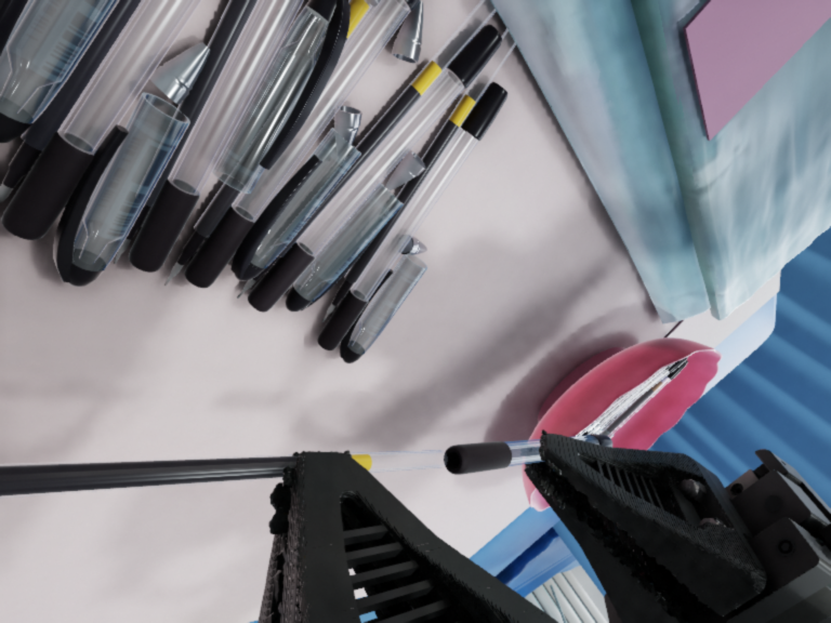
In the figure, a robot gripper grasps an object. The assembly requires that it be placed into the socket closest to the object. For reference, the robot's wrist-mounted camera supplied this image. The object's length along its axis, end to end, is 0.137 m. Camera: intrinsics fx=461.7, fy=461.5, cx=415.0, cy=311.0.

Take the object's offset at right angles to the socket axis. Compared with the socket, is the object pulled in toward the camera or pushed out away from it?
Pushed out
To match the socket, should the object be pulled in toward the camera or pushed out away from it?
Pulled in
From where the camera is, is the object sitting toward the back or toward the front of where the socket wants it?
back
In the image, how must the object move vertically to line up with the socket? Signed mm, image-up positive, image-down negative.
-1 mm
